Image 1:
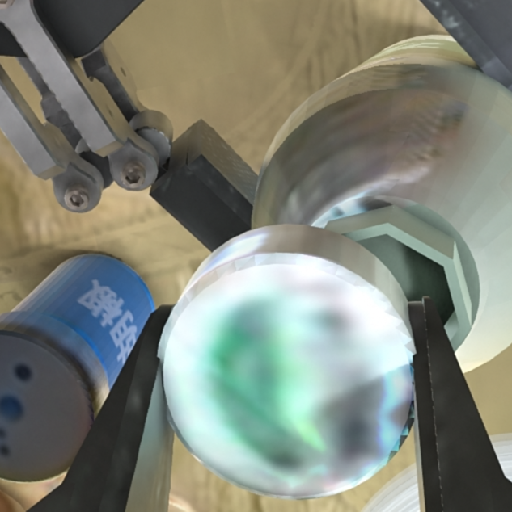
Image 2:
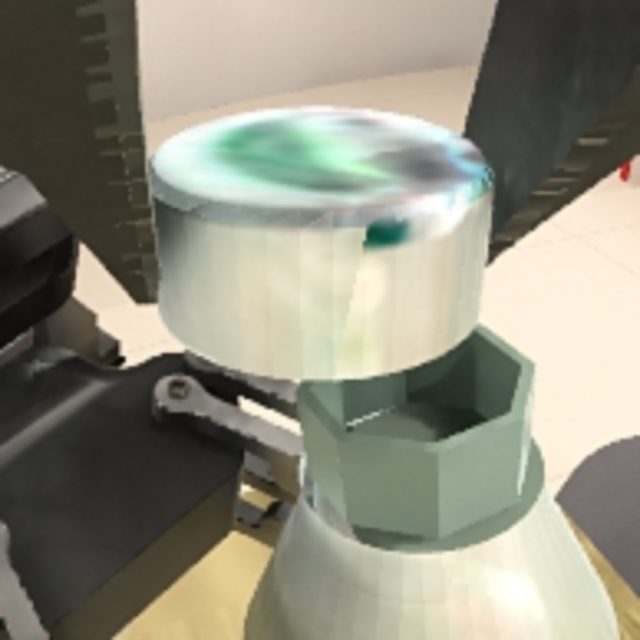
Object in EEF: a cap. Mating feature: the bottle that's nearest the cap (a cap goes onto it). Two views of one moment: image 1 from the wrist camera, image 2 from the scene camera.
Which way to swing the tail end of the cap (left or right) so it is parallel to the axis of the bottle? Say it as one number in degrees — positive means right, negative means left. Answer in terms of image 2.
-6
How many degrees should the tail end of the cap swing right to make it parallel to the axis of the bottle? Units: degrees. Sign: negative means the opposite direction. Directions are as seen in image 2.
-6
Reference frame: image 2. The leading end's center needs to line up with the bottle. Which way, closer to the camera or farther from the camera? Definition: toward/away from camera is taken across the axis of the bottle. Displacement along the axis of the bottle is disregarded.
Farther
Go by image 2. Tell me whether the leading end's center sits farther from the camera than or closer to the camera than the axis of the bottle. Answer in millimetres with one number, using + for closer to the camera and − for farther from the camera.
1.6
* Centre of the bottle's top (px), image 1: [375, 313]
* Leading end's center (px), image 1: [294, 338]
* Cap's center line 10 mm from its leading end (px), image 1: [289, 369]
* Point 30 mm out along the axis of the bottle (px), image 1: [350, 403]
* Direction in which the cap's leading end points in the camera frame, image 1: [0.13, -0.29, 0.95]
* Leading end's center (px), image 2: [318, 294]
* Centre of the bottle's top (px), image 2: [417, 375]
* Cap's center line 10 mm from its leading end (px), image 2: [319, 196]
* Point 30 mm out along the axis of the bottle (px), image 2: [404, 88]
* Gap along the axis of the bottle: 11.2 mm
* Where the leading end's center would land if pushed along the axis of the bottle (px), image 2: [330, 391]
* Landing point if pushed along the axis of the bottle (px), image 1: [308, 310]
